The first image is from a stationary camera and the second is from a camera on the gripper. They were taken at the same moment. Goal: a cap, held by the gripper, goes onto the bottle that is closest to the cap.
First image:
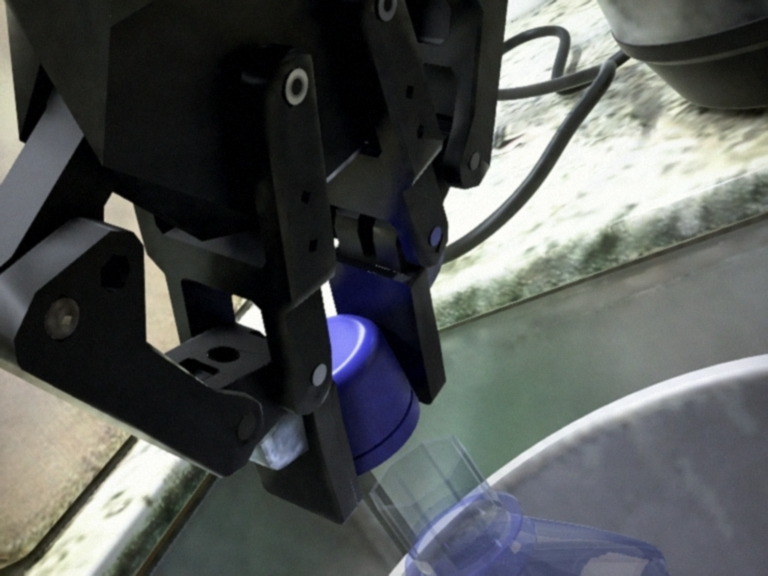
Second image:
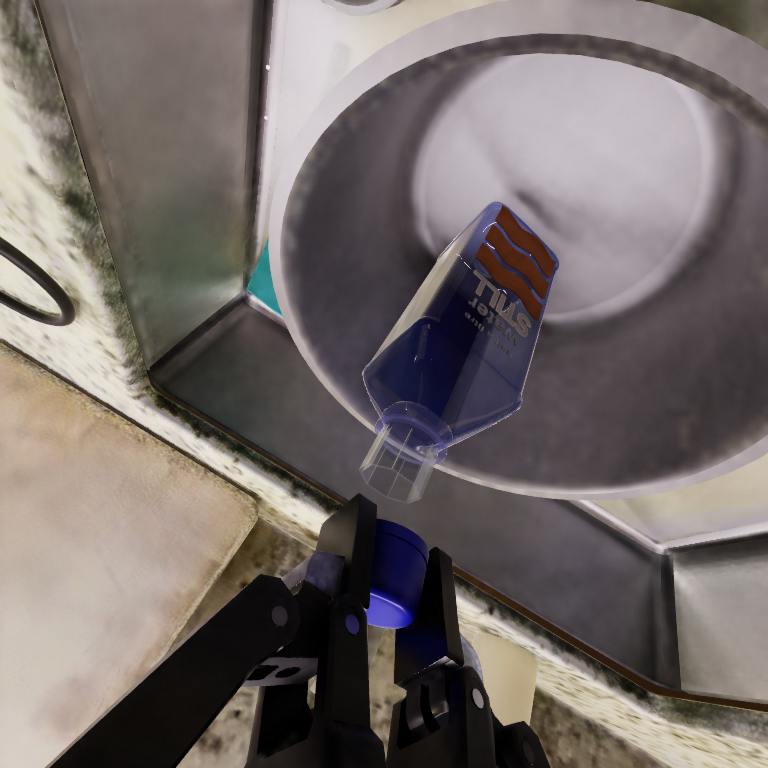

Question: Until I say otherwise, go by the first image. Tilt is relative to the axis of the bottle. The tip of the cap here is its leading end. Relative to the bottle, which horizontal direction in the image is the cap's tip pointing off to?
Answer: Left
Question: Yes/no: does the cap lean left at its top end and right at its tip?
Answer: no
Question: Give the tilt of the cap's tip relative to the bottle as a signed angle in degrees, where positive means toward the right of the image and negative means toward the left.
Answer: -5°
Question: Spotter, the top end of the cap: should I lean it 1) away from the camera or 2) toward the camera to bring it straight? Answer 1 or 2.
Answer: 1
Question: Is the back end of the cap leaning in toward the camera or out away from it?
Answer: toward
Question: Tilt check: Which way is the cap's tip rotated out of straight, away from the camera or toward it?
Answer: The tip is rotated 11° away from the camera.
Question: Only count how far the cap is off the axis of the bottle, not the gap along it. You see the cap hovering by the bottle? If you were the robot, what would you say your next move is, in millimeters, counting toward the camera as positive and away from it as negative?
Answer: -5.4 mm
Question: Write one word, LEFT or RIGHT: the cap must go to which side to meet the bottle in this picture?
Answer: RIGHT
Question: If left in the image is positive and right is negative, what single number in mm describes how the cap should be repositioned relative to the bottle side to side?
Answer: -6.4 mm
